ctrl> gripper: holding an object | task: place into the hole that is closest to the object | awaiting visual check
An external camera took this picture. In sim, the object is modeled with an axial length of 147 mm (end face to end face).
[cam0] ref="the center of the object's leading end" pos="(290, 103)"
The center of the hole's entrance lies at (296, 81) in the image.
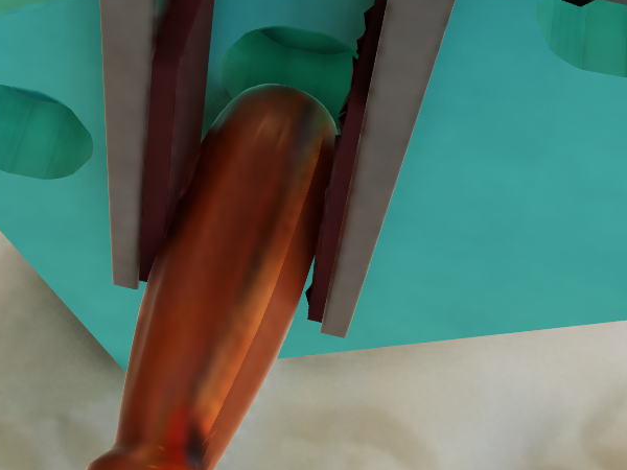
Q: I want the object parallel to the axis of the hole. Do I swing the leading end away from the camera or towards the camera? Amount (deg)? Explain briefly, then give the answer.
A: Leading end at (290, 103)
50 mm back along its center line: (176, 420)
If it were straight, that would be at (222, 408)
The difference has a component of 26.8 px away from the camera
At about 4.03 px/mm, that's 26.8 / 4.03 = 6.7 mm
Its tail end leans asin(6.7 / 50) = 8° that way, so its leading end points towards the camera
Final answer: away, 8 deg

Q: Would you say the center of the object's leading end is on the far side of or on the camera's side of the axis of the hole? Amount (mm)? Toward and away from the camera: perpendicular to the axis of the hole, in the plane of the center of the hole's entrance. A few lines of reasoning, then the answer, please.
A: Leading end at (290, 103), hole at (296, 81)
Gap along the axis ≈ 1.8 mm
Pushed straight in, it lands at (293, 93)
Its miss has a component of 13.2 px away from the camera
Scale that way ≈ 4.69 px/mm
Offset = 13.2 / 4.69 = 2.8 mm
Final answer: far side, 2.8 mm

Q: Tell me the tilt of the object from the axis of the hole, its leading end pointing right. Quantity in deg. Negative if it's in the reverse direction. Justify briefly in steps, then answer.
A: Leading end at (290, 103)
50 mm back along its center line: (176, 420)
If it were straight, that would be at (222, 408)
The difference has a component of 43.0 px left
At about 8.13 px/mm, that's 43.0 / 8.13 = 5.3 mm
Its tail end leans asin(5.3 / 50) = 6° that way, so its leading end points right
Final answer: +6
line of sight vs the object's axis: 57 deg
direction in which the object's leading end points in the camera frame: [0.29, -0.81, 0.51]
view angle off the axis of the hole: 49 deg
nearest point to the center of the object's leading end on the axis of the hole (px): (294, 90)
